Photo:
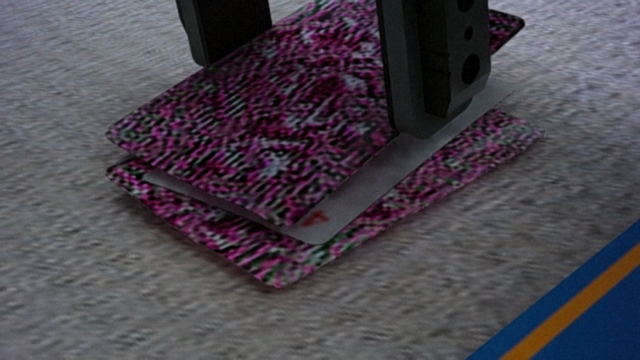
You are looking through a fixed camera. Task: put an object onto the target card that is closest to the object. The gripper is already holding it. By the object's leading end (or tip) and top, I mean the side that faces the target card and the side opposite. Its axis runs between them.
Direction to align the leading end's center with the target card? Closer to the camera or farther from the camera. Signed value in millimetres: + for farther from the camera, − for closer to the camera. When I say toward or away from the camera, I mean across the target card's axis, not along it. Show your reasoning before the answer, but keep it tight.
Leading end at (324, 86), target card at (327, 121)
Gap along the axis ≈ 8.8 mm
Pushed straight on, it lands at (325, 120)
Its miss has a component of 1.2 px farther from the camera
Scale that way ≈ 1.85 px/mm
Offset = 1.2 / 1.85 = 0.6 mm
=> -0.6
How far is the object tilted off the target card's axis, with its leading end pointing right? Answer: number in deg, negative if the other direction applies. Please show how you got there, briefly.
Leading end at (324, 86)
10 mm back along its center line: (318, 49)
If it were straight, that would be at (322, 46)
The difference has a component of 4.7 px left
At about 4.4 px/mm, that's 4.7 / 4.4 = 1.1 mm
Its top leans asin(1.1 / 10) = 6° that way, so its leading end points right
=> 6
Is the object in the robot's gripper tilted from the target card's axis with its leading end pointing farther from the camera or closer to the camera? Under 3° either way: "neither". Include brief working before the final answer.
Leading end at (324, 86)
10 mm back along its center line: (318, 49)
If it were straight, that would be at (322, 46)
The difference has a component of 2.4 px closer to the camera
At about 1.65 px/mm, that's 2.4 / 1.65 = 1.5 mm
Its top leans asin(1.5 / 10) = 9° that way, so its leading end points farther from the camera
=> farther
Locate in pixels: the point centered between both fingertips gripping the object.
(325, 73)
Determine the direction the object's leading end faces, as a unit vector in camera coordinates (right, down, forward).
[0.14, 0.78, 0.61]
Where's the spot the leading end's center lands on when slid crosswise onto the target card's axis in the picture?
(326, 87)
